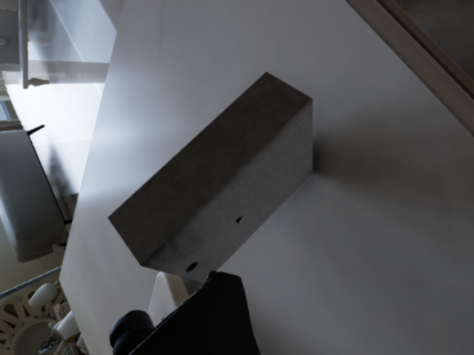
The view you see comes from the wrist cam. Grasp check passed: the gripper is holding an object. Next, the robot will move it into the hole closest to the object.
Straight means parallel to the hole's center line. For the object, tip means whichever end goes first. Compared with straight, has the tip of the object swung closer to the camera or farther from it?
closer
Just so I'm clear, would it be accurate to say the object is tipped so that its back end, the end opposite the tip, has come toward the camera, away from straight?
No
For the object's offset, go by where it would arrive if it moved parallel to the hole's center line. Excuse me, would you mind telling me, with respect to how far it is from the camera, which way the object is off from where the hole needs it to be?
Too near the camera
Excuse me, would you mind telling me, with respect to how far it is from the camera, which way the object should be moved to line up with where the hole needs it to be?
Farther from the camera
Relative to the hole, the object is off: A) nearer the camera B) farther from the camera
A
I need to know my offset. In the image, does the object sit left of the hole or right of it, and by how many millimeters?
Right of it, 4.5 mm
